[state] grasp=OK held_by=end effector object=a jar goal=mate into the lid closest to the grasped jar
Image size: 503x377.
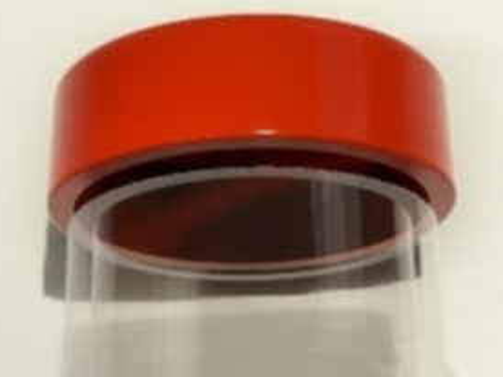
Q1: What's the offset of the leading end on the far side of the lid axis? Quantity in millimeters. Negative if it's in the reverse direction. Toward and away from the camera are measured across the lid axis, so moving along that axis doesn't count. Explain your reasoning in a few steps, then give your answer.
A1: Leading end at (252, 227), lid at (251, 209)
Gap along the axis ≈ 3.9 mm
Pushed straight in, it lands at (251, 191)
Its miss has a component of 17.8 px nearer to the camera
Scale that way ≈ 3.0 px/mm
Offset = 17.8 / 3.0 = 5.9 mm
Answer: -5.9
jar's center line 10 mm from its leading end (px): (253, 324)
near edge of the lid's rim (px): (250, 146)
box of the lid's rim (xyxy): [72, 147, 430, 260]
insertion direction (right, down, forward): [-0.02, -0.87, 0.50]
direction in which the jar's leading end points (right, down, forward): [-0.02, -0.87, 0.50]
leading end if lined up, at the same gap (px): (252, 244)
